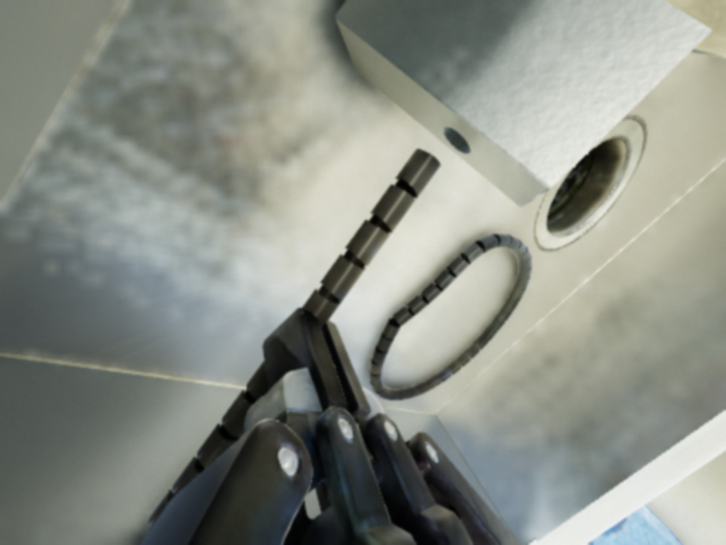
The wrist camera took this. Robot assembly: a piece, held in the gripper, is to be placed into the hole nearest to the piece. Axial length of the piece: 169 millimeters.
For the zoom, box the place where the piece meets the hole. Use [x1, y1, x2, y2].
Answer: [320, 80, 490, 250]
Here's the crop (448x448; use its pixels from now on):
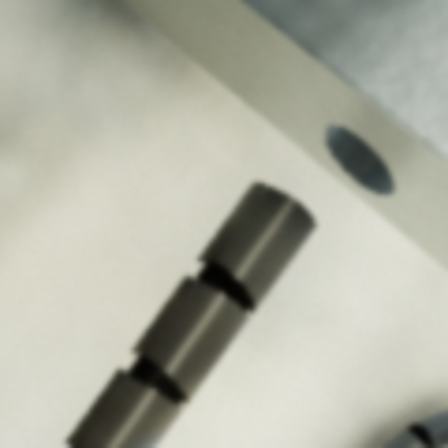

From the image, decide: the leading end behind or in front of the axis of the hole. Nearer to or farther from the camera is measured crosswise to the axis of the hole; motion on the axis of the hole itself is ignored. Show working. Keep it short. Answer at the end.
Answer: Leading end at (287, 200), hole at (358, 161)
Gap along the axis ≈ 7.3 mm
Pushed straight in, it lands at (326, 157)
Its miss has a component of 19.7 px away from the viewer
Scale that way ≈ 2.79 px/mm
Offset = 19.7 / 2.79 = 7.1 mm
Answer: Behind

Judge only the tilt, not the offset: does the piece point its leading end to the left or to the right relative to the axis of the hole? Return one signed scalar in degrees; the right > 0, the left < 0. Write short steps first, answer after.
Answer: Leading end at (287, 200)
30 mm back along its center line: (157, 379)
If it were straight, that would be at (138, 366)
The difference has a component of 22.6 px to the right
At about 7.13 px/mm, that's 22.6 / 7.13 = 3.2 mm
Its back end leans asin(3.2 / 30) = 6° that way, so its leading end points to the left
Answer: -6

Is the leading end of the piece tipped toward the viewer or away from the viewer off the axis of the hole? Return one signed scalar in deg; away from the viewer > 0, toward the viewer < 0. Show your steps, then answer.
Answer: If it were straight, the piece would be seen about 76° from end-on
It's seen about 66° from end-on
Its back end leans 76 - 66 = 10° toward the viewer, so its leading end points away from the viewer
Answer: 10
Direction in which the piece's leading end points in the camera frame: [0.59, -0.81, -0.03]
